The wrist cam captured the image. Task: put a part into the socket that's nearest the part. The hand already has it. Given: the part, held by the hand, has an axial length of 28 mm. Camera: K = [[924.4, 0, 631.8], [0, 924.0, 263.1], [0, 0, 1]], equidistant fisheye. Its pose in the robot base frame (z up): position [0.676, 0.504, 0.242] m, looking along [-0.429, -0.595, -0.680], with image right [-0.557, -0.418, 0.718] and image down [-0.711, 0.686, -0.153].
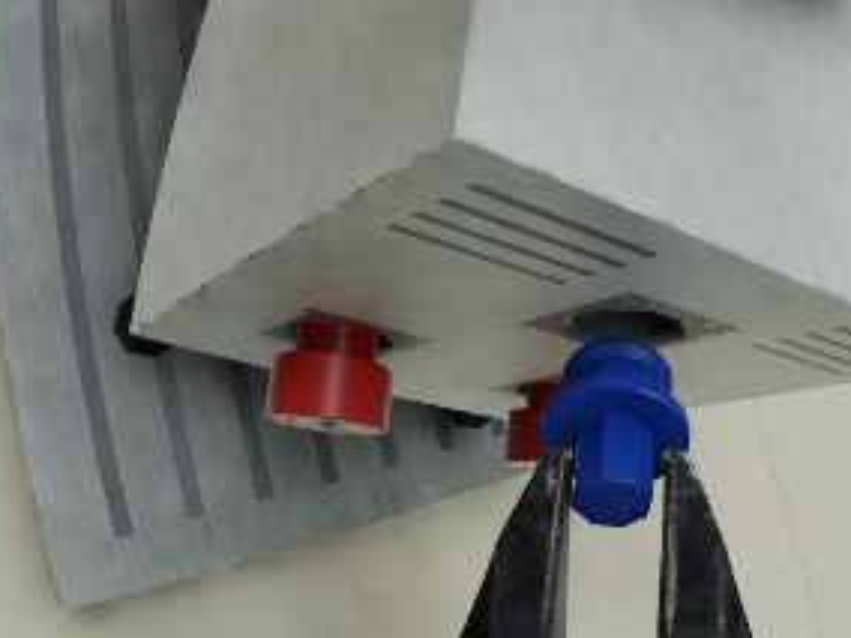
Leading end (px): (617, 371)
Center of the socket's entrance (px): (625, 326)
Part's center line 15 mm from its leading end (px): (614, 438)
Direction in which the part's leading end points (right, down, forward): [0.02, -0.59, 0.81]
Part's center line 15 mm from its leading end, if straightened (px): (614, 462)
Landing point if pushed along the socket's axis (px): (619, 322)
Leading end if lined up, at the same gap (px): (623, 374)

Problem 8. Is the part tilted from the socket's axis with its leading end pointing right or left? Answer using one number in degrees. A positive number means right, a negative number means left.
0

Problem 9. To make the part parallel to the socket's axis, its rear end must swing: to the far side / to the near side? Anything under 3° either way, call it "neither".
Far side

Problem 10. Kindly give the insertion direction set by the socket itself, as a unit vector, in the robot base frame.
[0.51, -0.86, -0.06]

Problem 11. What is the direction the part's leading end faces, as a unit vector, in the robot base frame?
[0.06, -0.89, -0.45]
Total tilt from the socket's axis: 34°
